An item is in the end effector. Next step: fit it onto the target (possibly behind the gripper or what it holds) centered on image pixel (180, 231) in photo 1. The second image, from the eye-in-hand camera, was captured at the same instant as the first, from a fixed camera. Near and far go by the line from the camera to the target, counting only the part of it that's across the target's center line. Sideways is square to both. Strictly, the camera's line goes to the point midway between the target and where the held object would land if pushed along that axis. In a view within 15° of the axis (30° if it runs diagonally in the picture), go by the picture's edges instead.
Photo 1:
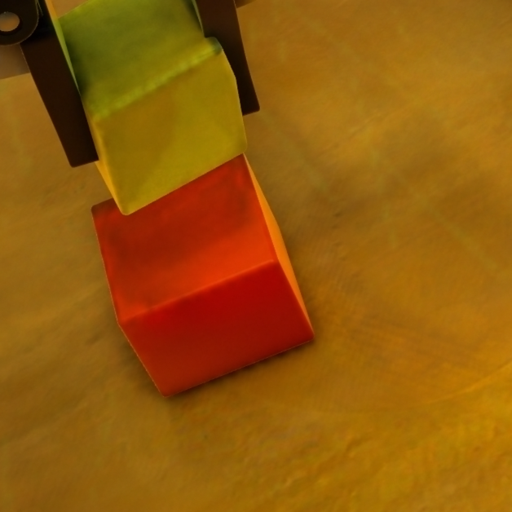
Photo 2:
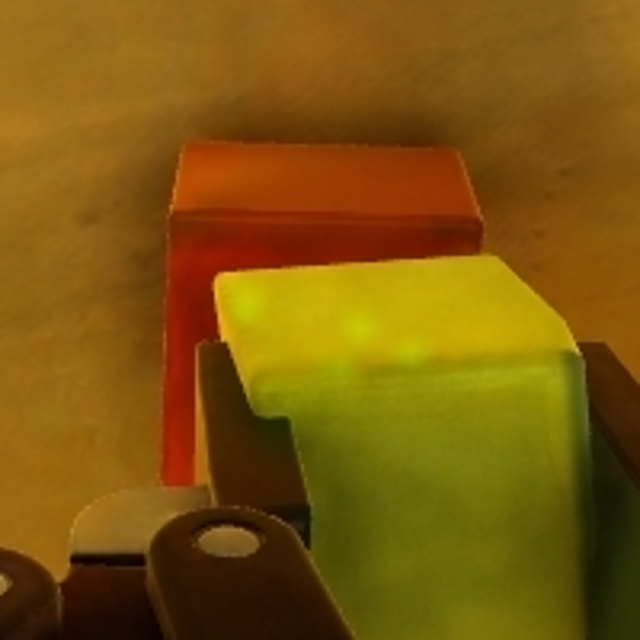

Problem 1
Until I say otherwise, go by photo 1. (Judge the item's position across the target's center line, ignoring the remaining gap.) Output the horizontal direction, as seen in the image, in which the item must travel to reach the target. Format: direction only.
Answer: left

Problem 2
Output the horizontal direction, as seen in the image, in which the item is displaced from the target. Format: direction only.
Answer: right

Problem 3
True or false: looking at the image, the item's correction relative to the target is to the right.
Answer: False

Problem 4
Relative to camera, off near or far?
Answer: Far

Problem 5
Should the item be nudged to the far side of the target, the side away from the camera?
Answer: No

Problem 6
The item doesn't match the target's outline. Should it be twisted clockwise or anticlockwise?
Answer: clockwise

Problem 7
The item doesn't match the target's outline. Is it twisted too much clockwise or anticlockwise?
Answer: anticlockwise

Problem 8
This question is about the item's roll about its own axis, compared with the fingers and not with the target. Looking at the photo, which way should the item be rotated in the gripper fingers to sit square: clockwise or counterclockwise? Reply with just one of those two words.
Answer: clockwise

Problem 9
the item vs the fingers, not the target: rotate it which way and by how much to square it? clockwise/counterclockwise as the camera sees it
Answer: clockwise, 9°

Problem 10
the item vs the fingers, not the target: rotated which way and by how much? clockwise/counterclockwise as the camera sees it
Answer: counterclockwise, 9°
